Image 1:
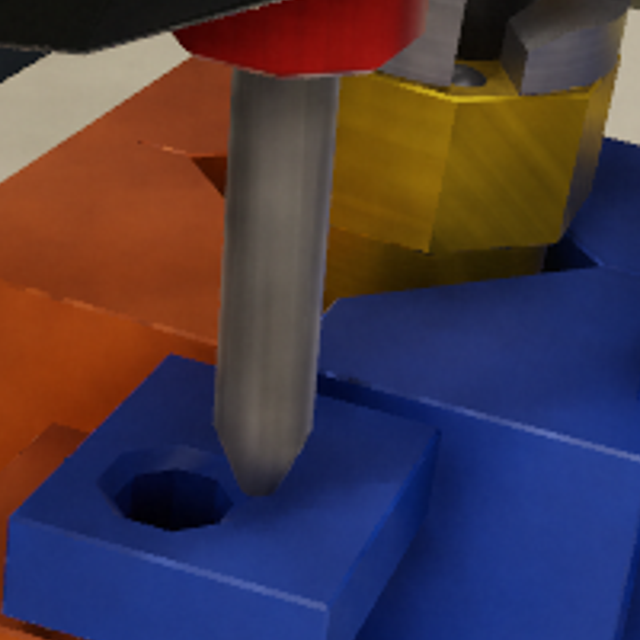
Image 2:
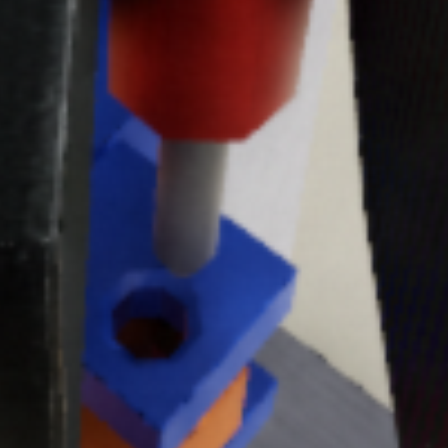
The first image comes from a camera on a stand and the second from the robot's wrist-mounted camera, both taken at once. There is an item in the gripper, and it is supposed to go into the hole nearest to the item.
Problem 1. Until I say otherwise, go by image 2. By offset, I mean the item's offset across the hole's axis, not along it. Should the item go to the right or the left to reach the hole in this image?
The left

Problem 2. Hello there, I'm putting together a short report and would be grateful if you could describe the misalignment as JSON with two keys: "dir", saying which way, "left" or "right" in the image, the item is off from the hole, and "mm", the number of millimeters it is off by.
{"dir": "right", "mm": 3}

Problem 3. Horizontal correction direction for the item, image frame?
left

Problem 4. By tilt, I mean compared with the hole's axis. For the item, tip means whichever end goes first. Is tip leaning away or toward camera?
away

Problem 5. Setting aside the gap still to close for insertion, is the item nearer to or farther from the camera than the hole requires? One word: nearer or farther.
farther

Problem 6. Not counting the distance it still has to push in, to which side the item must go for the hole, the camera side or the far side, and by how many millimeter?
To the camera side, 5 mm.

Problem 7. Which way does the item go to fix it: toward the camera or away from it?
Toward the camera, 5 mm.
